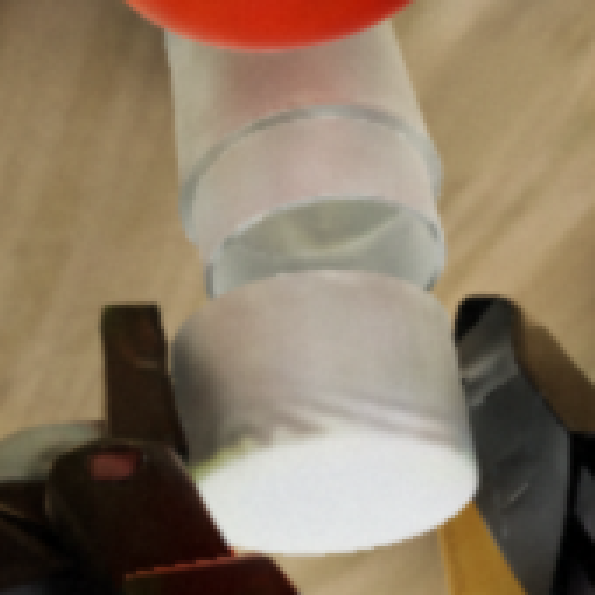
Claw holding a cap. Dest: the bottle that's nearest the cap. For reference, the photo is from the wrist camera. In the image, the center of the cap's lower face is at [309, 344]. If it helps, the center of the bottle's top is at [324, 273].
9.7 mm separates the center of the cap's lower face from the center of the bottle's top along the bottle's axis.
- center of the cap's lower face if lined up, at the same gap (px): [336, 339]
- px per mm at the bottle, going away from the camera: 4.9

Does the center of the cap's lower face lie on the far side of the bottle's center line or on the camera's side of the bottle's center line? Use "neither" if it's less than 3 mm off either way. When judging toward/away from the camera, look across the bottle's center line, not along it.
neither
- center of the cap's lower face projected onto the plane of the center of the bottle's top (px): [298, 279]
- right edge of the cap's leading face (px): [452, 325]

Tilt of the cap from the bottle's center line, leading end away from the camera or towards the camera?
towards

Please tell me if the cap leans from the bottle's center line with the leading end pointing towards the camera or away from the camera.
towards
